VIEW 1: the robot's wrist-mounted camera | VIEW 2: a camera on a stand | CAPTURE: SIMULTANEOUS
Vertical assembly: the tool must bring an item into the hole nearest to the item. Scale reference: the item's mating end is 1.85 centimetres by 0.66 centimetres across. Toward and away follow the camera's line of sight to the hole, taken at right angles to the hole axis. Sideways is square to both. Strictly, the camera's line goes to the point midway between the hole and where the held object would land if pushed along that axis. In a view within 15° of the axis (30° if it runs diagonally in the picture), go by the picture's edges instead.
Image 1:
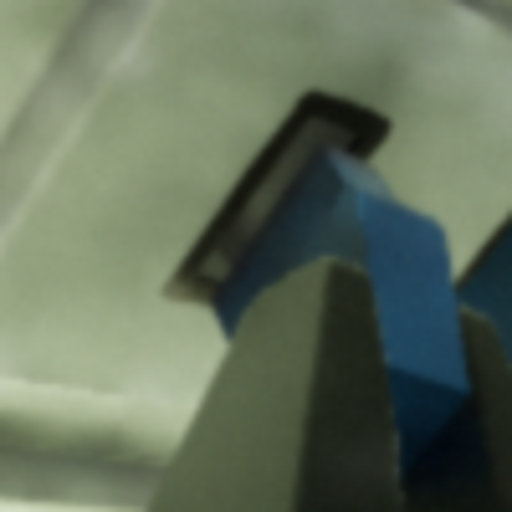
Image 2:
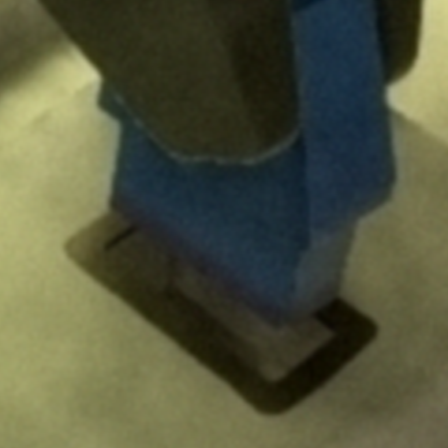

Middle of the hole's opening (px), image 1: [278, 207]
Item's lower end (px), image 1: [291, 234]
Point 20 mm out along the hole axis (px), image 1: [388, 354]
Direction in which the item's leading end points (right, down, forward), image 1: [-0.36, -0.57, 0.74]
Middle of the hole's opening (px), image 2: [218, 288]
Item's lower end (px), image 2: [221, 251]
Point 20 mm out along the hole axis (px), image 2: [216, 107]
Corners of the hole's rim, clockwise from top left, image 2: [100, 247], [169, 198], [341, 329], [272, 385]
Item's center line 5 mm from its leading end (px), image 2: [231, 200]
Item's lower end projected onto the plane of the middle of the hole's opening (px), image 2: [221, 282]
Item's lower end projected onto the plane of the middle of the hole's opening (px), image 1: [272, 208]

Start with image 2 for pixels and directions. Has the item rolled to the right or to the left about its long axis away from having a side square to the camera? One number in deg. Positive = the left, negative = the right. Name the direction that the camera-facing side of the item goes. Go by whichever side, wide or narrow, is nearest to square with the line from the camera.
+36

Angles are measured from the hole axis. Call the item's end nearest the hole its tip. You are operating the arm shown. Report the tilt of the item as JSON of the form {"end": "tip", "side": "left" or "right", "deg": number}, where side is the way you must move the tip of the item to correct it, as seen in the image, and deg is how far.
{"end": "tip", "side": "right", "deg": 9}

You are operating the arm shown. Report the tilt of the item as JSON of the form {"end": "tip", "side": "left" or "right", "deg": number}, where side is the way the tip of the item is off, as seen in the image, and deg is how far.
{"end": "tip", "side": "left", "deg": 9}

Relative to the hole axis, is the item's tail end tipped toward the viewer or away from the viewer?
Away

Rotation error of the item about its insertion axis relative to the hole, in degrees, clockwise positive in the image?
-2

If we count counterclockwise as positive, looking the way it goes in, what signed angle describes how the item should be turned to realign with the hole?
-2°
